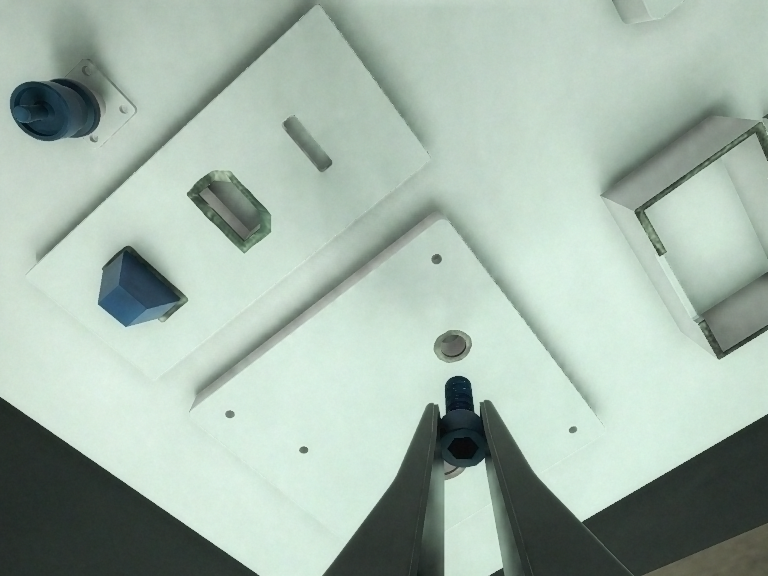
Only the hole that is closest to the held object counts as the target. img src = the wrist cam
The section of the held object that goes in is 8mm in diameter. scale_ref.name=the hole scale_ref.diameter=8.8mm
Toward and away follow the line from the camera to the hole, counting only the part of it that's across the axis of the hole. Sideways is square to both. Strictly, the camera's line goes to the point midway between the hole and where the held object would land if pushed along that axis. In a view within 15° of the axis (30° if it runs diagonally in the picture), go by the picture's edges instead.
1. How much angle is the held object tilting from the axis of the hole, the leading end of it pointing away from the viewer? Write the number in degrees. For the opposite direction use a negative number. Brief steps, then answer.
Leading end at (458, 386)
20 mm back along its center line: (461, 427)
If it were straight, that would be at (474, 429)
The difference has a component of 5.6 px toward the viewer
At about 2.94 px/mm, that's 5.6 / 2.94 = 1.9 mm
Its back end leans asin(1.9 / 20) = 5° that way, so its leading end points away from the viewer
Answer: +5

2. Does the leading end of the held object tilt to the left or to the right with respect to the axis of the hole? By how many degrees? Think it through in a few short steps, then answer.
Leading end at (458, 386)
20 mm back along its center line: (461, 427)
If it were straight, that would be at (474, 429)
The difference has a component of 11.5 px to the left
At about 3.75 px/mm, that's 11.5 / 3.75 = 3.1 mm
Its back end leans asin(3.1 / 20) = 9° that way, so its leading end points to the right
Answer: Right, 9°

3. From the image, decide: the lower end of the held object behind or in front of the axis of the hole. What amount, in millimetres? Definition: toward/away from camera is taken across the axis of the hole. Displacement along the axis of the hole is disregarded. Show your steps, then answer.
Leading end at (458, 386), hole at (453, 346)
Gap along the axis ≈ 20.1 mm
Pushed straight in, it lands at (445, 352)
Its miss has a component of 2.7 px away from the viewer
Scale that way ≈ 2.49 px/mm
Offset = 2.7 / 2.49 = 1.1 mm
Answer: Behind, 1.1 mm

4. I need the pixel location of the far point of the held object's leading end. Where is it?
(462, 397)

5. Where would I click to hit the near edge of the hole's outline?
(449, 335)

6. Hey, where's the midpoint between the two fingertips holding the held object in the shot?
(456, 409)

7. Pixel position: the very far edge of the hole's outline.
(457, 356)
